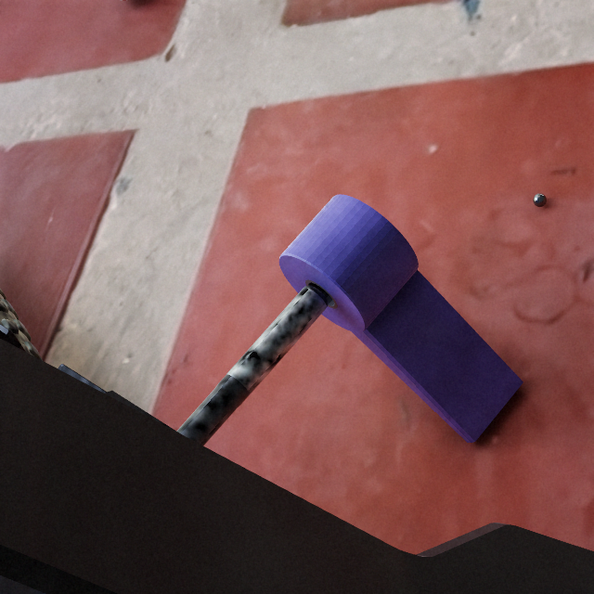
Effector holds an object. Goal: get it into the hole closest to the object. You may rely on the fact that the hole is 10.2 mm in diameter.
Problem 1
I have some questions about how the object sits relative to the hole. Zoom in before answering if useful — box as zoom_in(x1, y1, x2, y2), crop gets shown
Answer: zoom_in(250, 240, 380, 370)
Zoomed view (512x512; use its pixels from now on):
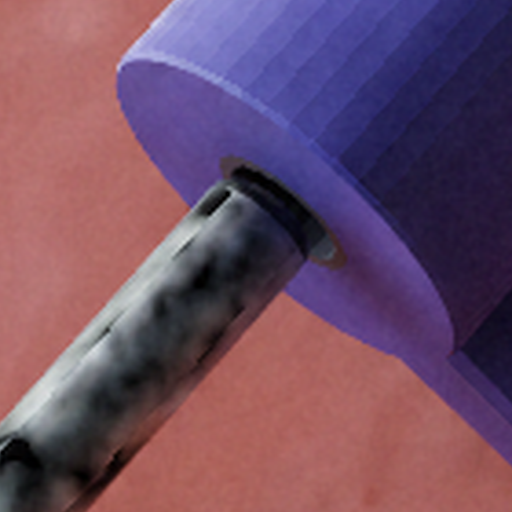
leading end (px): (271, 211)
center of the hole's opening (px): (283, 212)
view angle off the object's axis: 73°
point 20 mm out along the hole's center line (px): (116, 401)
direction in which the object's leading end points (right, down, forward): [0.64, -0.71, 0.29]
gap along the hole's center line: 1.2 mm
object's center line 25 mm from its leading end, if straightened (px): (61, 449)
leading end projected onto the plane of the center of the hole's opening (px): (280, 200)
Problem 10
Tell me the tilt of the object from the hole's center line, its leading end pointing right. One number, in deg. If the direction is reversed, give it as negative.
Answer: 0
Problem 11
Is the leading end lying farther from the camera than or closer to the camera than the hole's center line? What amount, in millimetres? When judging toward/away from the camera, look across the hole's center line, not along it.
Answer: closer, 2.1 mm
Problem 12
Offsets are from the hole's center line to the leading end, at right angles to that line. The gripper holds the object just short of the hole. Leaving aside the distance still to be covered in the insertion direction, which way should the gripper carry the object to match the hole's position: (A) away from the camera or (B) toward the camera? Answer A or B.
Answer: A
